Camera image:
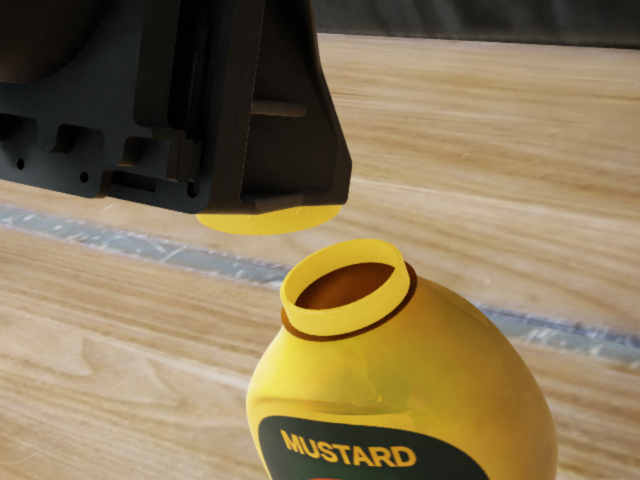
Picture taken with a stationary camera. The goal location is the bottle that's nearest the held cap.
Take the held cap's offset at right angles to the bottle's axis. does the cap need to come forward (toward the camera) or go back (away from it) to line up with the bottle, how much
forward, 8.9 mm
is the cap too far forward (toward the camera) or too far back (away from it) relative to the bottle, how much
too far back, 8.9 mm
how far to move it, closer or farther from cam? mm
closer, 8.9 mm
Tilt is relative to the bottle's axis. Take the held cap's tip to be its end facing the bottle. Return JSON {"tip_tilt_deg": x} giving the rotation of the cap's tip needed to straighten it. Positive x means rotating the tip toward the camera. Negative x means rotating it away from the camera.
{"tip_tilt_deg": -6}
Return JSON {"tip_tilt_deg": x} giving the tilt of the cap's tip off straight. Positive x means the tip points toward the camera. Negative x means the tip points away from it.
{"tip_tilt_deg": 6}
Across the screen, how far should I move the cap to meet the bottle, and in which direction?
12.1 mm to the right
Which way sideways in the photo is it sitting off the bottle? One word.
left
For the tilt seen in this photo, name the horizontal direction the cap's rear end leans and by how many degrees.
Right, 16°
